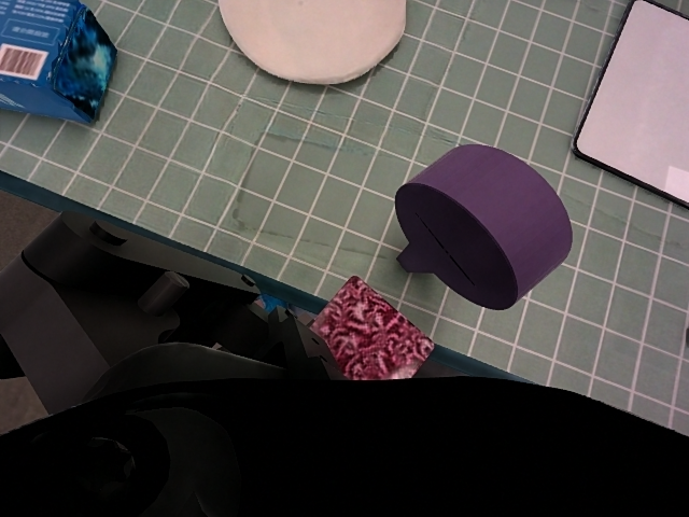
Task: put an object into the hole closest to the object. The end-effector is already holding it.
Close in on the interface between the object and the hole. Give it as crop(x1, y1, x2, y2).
crop(260, 120, 590, 450)
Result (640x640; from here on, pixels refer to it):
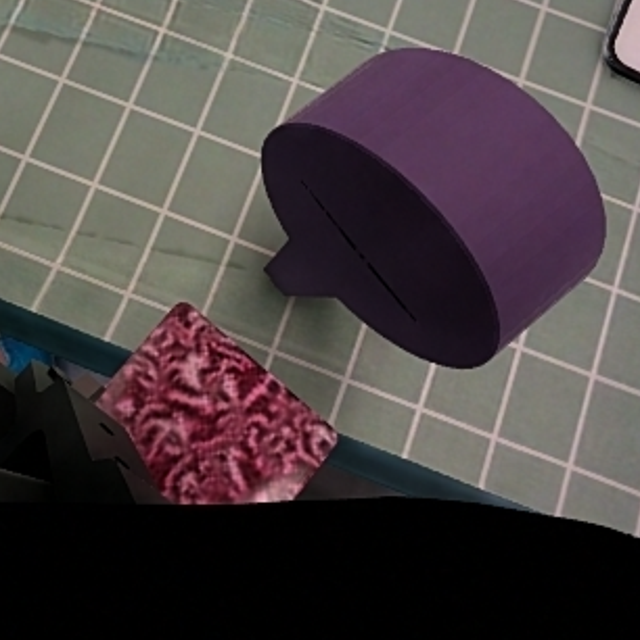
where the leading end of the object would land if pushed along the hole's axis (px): [392, 259]
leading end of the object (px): [260, 365]

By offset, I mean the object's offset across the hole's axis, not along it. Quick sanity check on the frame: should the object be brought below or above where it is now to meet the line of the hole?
Above

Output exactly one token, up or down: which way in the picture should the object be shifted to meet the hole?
up
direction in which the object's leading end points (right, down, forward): [0.65, -0.75, 0.12]
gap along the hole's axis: 47.3 mm
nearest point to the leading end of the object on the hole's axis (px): [237, 347]
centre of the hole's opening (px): [357, 251]

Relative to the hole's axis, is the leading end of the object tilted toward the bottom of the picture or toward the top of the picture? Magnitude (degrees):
11.3° up

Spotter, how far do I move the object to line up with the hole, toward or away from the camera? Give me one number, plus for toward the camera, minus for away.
-13.5 mm

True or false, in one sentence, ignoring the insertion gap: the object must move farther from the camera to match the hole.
True, it must move farther from the camera.
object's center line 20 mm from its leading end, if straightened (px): [202, 412]
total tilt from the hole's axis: 11.5°
